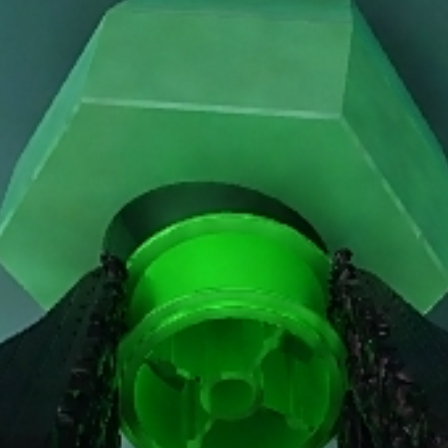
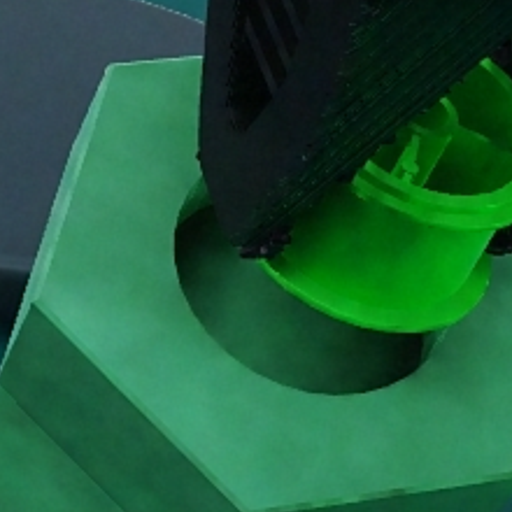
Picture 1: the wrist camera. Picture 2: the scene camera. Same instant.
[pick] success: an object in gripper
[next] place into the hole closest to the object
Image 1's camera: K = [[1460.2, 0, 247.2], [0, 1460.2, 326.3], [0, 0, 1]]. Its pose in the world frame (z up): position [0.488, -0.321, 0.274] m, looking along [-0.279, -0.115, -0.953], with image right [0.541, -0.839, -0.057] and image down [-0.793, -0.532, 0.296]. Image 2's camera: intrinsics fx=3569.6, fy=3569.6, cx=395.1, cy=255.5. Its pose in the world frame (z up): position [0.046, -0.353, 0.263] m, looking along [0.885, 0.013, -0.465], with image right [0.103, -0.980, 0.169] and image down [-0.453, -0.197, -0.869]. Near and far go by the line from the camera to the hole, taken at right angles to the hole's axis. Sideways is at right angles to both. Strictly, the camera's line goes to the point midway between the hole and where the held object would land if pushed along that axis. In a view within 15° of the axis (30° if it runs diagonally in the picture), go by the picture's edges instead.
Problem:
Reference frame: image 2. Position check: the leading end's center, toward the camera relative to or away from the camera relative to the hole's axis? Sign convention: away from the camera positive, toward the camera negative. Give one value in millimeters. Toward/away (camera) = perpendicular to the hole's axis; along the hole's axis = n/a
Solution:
2

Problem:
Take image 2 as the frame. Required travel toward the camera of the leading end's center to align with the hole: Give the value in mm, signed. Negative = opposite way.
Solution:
2

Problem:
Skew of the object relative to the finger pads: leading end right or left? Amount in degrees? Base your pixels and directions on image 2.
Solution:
Left, 1°

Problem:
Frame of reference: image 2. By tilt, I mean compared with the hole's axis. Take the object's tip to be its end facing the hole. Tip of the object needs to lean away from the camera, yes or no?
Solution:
Yes

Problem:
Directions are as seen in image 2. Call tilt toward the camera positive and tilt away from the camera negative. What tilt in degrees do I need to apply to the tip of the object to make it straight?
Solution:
-15°
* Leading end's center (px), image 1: (227, 304)
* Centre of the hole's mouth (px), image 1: (216, 268)
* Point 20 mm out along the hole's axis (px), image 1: (197, 367)
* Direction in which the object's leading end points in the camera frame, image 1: [-0.04, -0.60, 0.80]
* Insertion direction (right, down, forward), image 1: [0.13, -0.73, 0.67]
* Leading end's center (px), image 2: (353, 232)
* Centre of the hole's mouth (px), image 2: (316, 265)
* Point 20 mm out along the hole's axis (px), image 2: (364, 180)
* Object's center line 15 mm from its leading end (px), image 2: (401, 148)
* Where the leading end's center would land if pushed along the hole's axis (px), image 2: (335, 262)
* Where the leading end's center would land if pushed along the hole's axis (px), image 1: (233, 270)
